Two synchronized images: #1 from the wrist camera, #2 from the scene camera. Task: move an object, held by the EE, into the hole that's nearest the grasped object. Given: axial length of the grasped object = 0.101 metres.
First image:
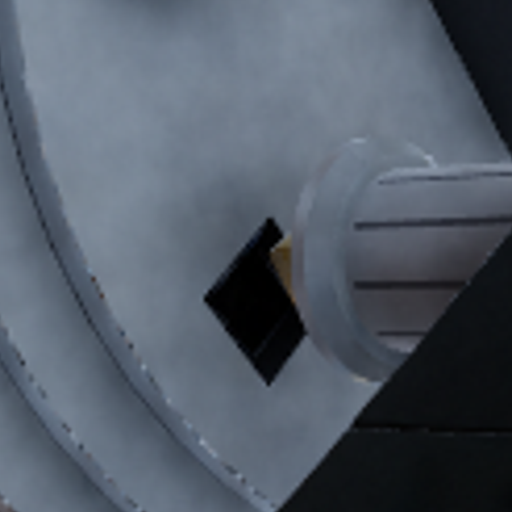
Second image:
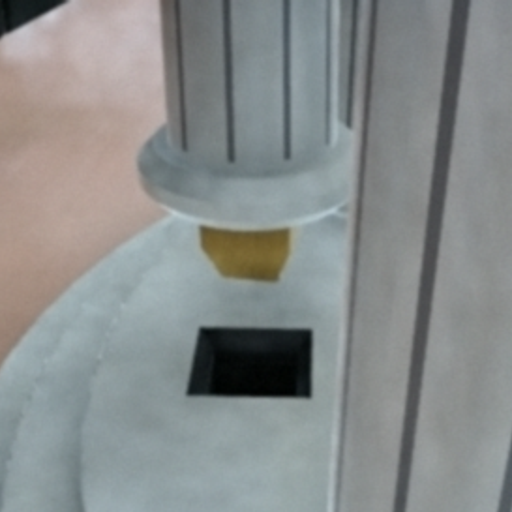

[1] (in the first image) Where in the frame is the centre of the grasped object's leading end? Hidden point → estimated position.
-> (297, 261)

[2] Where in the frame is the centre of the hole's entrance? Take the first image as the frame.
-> (269, 300)

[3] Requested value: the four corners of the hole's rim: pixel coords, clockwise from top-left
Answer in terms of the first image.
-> (270, 220), (325, 302), (268, 381), (207, 298)

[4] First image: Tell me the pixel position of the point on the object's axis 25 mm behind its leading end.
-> (465, 258)

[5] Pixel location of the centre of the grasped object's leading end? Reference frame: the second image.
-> (255, 267)

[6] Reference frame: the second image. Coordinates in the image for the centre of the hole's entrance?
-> (252, 360)

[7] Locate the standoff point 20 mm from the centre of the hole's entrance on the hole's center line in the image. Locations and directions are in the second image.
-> (248, 217)

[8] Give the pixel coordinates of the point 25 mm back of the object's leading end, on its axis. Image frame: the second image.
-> (250, 66)

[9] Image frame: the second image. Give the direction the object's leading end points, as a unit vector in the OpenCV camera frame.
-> [0.01, 0.79, 0.61]

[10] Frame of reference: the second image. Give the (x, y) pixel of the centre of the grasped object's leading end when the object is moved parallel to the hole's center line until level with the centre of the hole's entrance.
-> (256, 332)

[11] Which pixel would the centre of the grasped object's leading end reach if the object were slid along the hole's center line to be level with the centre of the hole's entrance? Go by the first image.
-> (243, 261)

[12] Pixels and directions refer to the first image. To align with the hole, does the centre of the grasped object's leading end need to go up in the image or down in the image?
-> Down

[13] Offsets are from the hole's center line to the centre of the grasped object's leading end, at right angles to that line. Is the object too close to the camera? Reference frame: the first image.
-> Yes.

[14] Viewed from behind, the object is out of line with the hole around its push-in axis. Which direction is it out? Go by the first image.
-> Clockwise

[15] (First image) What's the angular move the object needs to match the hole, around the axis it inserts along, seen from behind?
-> 9 degrees counterclockwise

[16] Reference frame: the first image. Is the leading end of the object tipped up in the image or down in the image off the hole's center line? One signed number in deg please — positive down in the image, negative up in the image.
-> 0

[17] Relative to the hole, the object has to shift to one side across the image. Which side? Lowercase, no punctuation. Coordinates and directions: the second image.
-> left

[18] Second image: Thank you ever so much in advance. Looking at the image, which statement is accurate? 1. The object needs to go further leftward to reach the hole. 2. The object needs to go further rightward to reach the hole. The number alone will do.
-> 1

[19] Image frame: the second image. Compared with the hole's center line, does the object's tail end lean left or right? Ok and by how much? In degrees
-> 0 degrees
